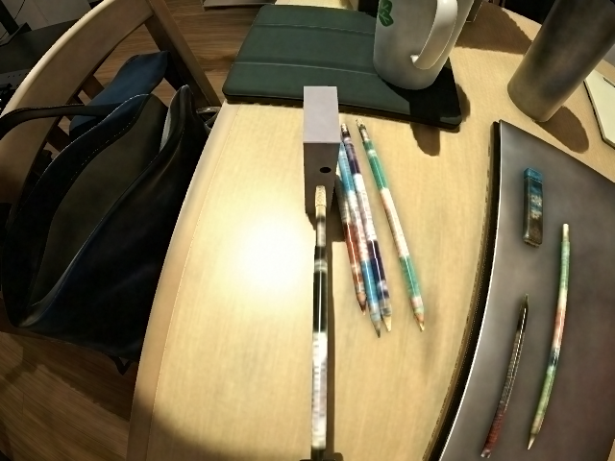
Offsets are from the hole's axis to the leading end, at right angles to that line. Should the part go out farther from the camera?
No
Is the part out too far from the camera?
Yes
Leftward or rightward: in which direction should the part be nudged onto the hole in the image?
Rightward
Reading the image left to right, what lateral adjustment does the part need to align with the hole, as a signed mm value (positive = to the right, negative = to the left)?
+3 mm
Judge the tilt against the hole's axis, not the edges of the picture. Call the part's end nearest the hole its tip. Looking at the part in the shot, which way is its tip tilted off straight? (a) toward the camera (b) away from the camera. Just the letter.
b
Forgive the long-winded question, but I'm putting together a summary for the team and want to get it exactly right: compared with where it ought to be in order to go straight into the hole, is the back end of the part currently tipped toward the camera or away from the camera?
Toward
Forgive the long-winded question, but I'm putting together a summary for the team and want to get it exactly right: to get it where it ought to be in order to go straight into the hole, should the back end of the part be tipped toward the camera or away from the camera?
Away
